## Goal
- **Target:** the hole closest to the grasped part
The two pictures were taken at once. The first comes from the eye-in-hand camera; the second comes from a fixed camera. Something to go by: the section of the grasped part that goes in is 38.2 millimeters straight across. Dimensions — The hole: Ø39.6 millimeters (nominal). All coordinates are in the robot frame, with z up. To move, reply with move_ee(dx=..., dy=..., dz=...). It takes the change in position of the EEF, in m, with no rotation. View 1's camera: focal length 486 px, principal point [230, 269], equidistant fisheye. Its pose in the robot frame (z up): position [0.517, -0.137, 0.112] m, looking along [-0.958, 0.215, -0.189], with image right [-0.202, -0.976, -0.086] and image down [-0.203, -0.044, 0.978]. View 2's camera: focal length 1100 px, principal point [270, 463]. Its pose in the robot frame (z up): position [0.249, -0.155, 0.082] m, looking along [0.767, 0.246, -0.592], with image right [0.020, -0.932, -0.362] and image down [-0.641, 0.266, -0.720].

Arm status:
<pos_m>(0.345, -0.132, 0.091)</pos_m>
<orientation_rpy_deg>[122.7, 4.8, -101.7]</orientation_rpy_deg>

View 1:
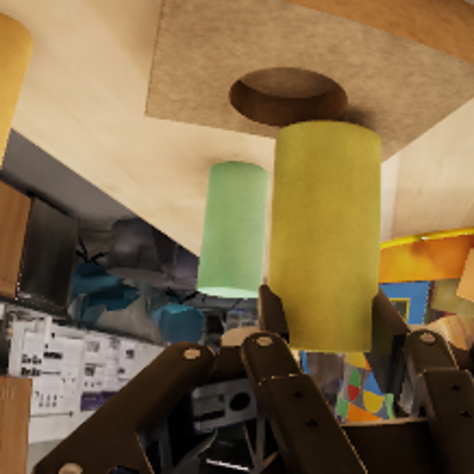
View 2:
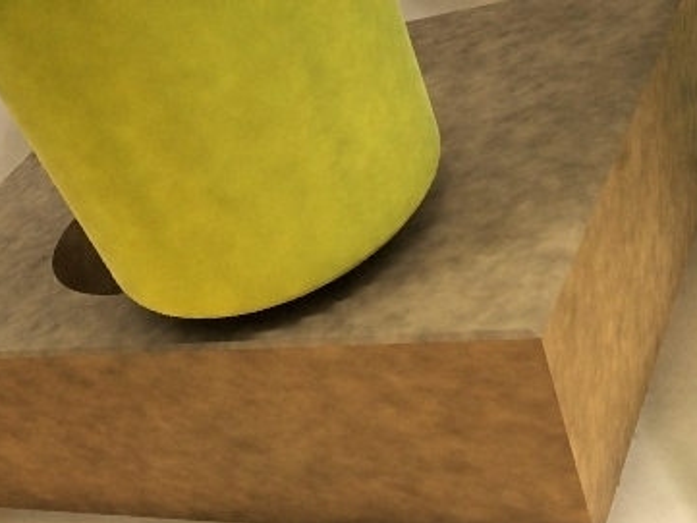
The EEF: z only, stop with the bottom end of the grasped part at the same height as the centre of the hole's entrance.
move_ee(dx=0.000, dy=0.000, dz=-0.005)

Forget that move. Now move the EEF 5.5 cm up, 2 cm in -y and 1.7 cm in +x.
move_ee(dx=0.017, dy=-0.020, dz=0.055)
